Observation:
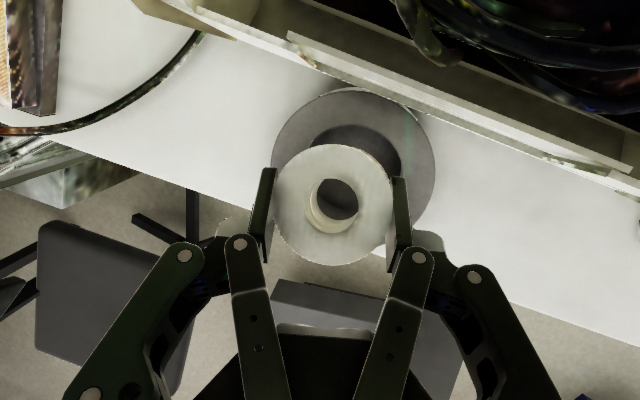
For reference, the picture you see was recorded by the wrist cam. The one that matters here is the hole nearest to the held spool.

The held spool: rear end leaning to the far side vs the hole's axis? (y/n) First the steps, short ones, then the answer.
Leading end at (339, 197)
30 mm back along its center line: (331, 205)
If it were straight, that would be at (331, 220)
The difference has a component of 13.2 px to the near side
At about 2.19 px/mm, that's 13.2 / 2.19 = 6.0 mm
Its rear end leans asin(6.0 / 30) = 12° that way, so its leading end points to the far side
Answer: no
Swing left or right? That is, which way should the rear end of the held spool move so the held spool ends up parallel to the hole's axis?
right
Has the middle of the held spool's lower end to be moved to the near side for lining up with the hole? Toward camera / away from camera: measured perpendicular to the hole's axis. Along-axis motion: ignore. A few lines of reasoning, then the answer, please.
Leading end at (339, 197), hole at (350, 176)
Gap along the axis ≈ 7.6 mm
Pushed straight in, it lands at (340, 192)
Its miss has a component of 18.4 px to the far side
Scale that way ≈ 1.87 px/mm
Offset = 18.4 / 1.87 = 9.8 mm
Answer: yes
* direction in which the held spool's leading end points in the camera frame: [0.16, -0.12, 0.98]
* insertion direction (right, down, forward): [0.15, -0.33, 0.93]
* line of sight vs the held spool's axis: 9°
